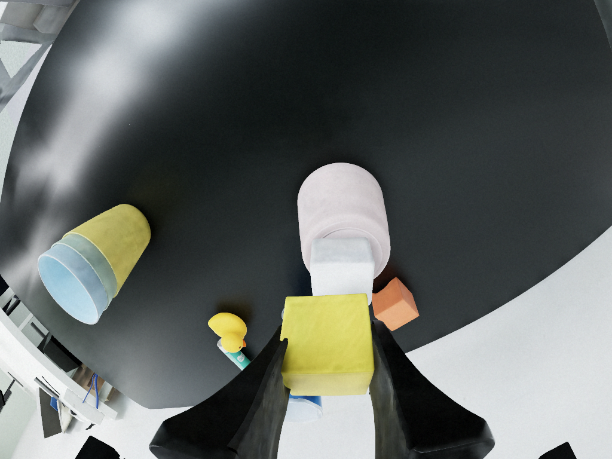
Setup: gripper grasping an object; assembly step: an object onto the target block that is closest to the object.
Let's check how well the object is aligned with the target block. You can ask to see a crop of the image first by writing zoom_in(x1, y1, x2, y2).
zoom_in(240, 250, 440, 450)
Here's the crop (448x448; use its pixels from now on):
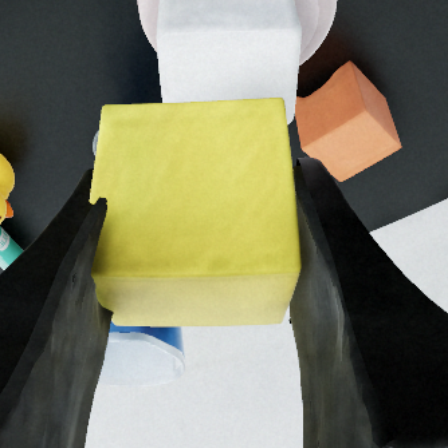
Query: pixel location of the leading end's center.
(196, 147)
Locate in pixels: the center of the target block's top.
(229, 85)
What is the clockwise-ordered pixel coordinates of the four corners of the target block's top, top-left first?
(157, 34), (301, 29), (292, 128), (165, 132)
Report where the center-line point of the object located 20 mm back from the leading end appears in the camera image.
(195, 235)
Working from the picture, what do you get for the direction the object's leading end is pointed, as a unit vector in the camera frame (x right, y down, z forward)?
[0.06, -0.65, 0.76]
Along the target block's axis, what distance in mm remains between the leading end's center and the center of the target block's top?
23.8 mm
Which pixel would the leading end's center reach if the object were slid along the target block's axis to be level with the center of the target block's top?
(196, 73)
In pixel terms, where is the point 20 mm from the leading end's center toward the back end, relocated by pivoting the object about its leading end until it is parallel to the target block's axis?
(196, 225)
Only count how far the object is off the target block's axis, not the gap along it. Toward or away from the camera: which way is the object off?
Toward the camera
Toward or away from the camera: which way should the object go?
Away from the camera
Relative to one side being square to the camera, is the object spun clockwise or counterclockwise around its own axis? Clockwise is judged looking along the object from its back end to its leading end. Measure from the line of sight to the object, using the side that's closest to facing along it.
counterclockwise
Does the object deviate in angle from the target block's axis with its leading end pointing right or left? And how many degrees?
1° right
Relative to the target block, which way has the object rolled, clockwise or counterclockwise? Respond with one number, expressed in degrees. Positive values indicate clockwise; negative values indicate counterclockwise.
-1
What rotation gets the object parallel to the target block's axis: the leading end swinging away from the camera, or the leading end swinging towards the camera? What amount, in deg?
11° away
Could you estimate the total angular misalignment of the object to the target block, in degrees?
11
